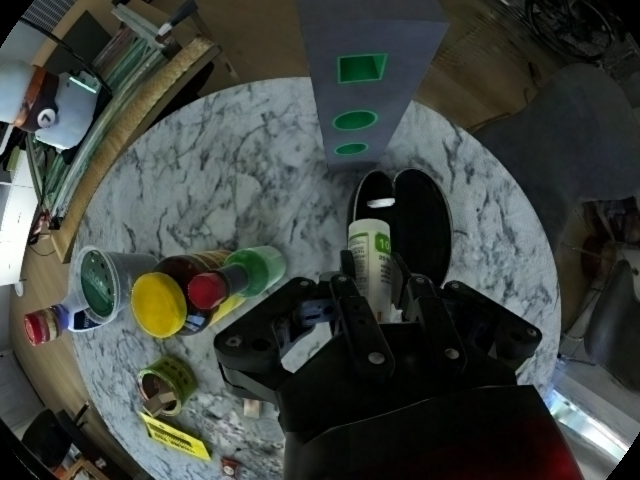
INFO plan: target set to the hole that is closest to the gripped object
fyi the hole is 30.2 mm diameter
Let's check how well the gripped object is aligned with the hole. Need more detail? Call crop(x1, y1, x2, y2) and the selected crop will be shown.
crop(180, 100, 520, 440)
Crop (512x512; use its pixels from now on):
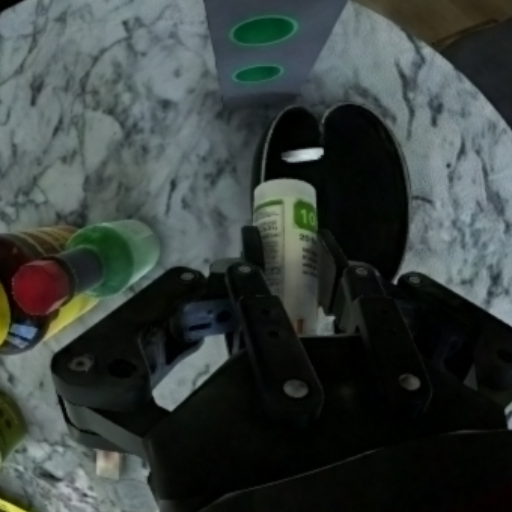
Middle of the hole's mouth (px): (263, 31)
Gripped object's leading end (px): (284, 193)
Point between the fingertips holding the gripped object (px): (282, 247)
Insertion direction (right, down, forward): [-0.13, -0.99, -0.01]
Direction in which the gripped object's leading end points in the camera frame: [0.07, -0.91, 0.40]
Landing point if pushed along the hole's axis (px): (258, 32)
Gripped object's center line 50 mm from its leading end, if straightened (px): (297, 299)

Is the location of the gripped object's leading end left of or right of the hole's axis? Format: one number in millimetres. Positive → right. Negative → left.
-2

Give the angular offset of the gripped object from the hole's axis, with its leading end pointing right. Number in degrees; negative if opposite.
6

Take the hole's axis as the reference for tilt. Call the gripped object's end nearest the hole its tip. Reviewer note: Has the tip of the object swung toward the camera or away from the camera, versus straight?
The tip has swung 26° away from the camera.

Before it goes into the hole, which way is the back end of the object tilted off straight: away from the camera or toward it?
The back end is tilted 26° toward the camera.
